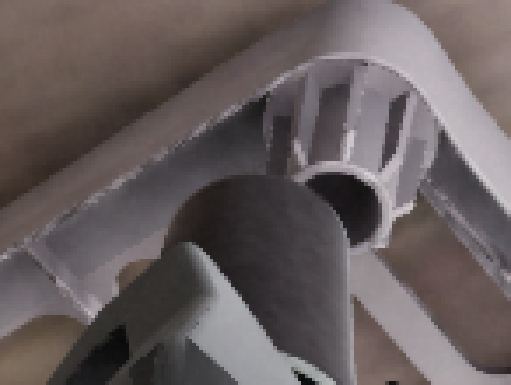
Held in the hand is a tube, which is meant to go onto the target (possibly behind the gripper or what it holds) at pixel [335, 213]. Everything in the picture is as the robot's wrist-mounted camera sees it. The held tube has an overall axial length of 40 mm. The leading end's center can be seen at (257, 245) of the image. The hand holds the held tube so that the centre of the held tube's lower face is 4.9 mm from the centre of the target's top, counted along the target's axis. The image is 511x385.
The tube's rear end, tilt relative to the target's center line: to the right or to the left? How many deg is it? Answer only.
5 deg right
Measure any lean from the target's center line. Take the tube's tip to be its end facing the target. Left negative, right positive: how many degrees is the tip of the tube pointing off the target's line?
-5°
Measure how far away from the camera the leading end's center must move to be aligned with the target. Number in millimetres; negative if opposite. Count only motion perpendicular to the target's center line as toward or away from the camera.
-4.2
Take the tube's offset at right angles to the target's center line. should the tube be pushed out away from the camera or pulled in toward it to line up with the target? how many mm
pulled in toward the camera, 4.2 mm
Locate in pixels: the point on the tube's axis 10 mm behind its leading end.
(252, 291)
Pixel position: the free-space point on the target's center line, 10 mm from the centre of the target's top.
(326, 256)
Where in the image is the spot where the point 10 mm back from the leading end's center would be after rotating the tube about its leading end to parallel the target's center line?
(245, 291)
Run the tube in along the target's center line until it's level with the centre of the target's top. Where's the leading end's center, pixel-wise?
(263, 225)
